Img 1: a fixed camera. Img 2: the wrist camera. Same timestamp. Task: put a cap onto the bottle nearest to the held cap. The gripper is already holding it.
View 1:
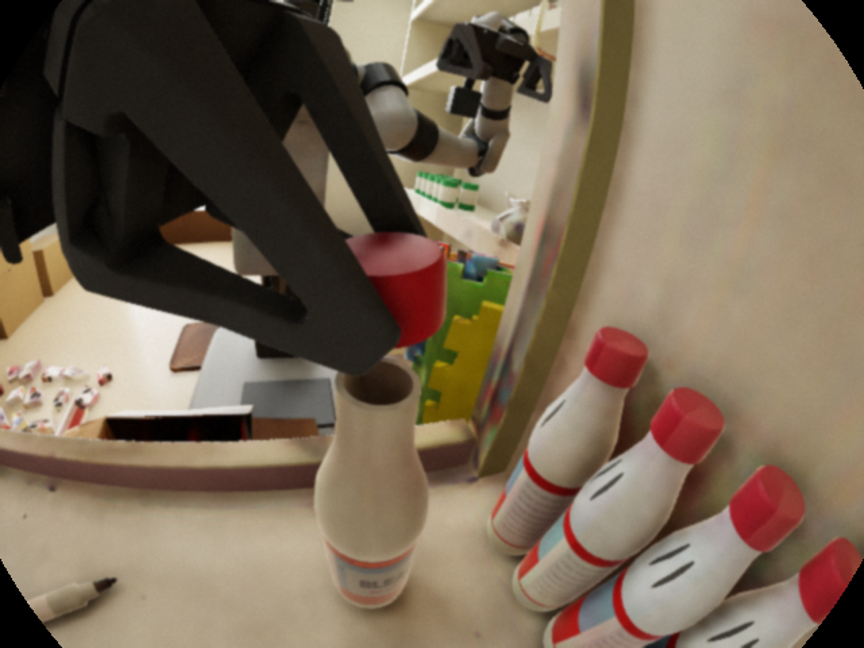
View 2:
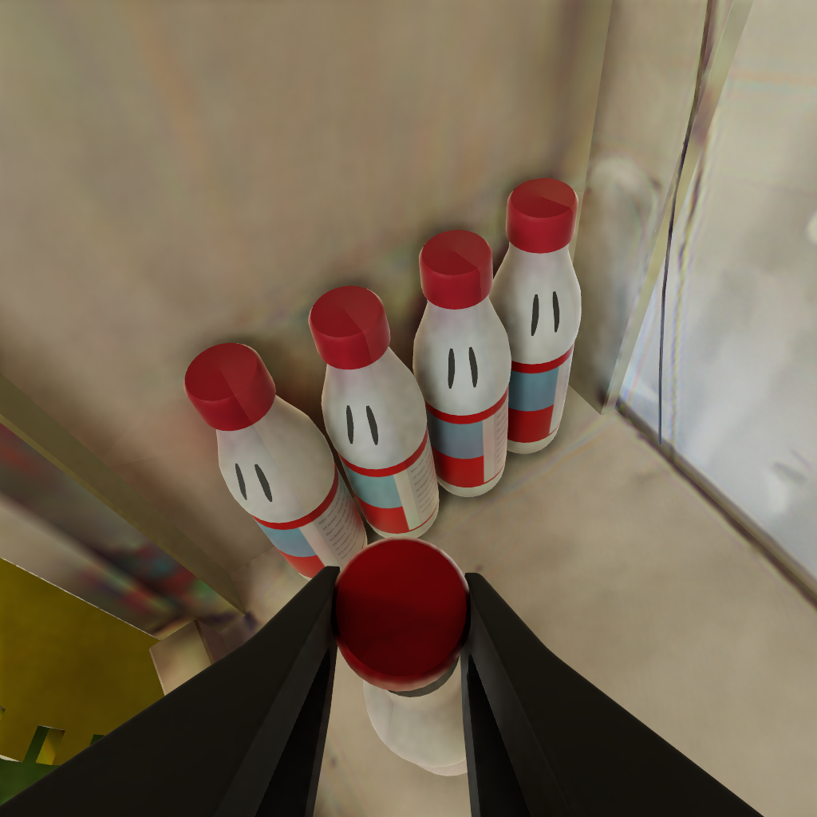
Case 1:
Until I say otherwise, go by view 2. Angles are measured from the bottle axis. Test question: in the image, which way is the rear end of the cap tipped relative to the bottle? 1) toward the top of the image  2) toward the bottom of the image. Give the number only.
2

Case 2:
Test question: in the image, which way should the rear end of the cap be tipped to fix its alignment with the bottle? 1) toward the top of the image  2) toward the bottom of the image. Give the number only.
1

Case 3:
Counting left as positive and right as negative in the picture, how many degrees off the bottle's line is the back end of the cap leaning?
-8°

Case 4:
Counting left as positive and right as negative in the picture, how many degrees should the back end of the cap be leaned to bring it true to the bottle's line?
8°
